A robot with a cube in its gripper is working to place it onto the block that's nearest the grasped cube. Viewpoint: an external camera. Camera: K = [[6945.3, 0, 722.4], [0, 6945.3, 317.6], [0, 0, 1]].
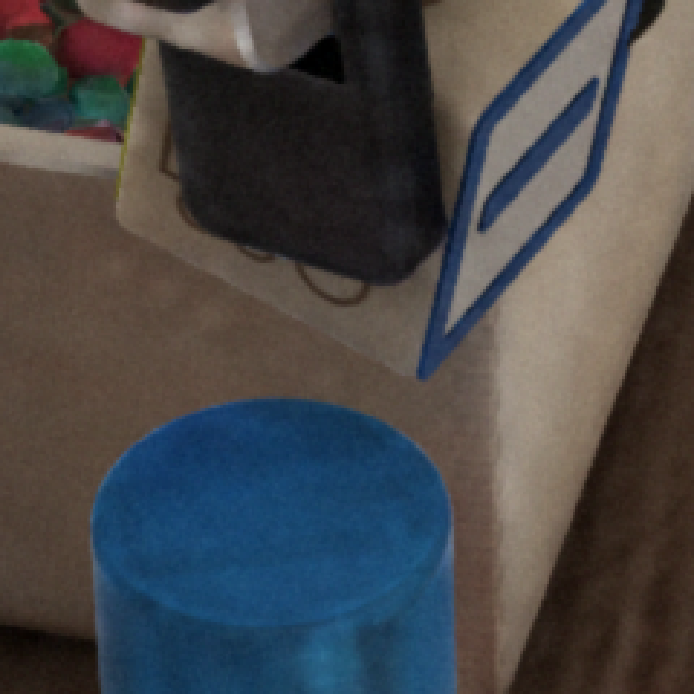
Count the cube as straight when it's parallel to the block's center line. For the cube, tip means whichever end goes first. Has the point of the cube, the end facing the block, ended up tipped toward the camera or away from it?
Away from it

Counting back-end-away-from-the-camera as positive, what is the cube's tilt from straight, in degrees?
-5 degrees

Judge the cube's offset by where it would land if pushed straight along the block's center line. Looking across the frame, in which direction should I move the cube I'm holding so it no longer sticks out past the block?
To the left.

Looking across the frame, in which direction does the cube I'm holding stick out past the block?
To the right.

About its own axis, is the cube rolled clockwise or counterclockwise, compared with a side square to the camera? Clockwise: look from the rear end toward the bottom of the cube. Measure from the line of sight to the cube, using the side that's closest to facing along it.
clockwise

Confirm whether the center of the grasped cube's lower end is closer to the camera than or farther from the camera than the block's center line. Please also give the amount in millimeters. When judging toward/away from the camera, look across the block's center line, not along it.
20.5 mm farther

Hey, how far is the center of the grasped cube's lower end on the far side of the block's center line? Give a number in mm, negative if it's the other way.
20.5
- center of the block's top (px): (271, 510)
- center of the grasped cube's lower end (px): (353, 203)
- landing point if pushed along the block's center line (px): (358, 342)
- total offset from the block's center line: 21.9 mm
